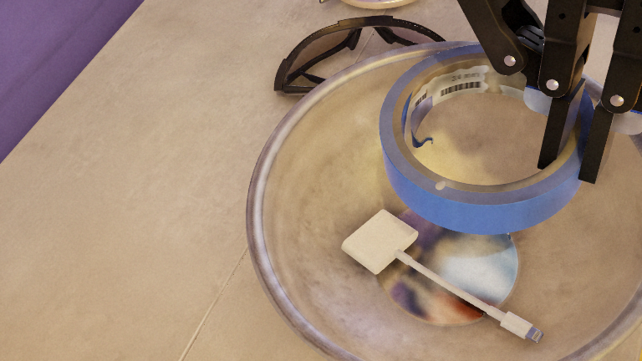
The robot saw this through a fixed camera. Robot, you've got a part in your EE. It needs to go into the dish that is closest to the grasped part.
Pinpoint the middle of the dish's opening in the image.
(445, 185)
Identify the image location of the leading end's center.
(481, 149)
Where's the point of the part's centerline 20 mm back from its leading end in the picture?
(483, 122)
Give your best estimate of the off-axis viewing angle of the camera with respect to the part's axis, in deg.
38°
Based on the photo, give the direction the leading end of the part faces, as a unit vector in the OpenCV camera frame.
[0.17, 0.57, 0.80]
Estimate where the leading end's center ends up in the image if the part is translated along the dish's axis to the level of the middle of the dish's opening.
(481, 151)
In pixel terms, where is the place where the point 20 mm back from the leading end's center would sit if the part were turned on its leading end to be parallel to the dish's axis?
(483, 123)
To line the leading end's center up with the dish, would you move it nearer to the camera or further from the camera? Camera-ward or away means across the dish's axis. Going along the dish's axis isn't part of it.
nearer
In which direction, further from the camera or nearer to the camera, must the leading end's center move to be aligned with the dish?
nearer
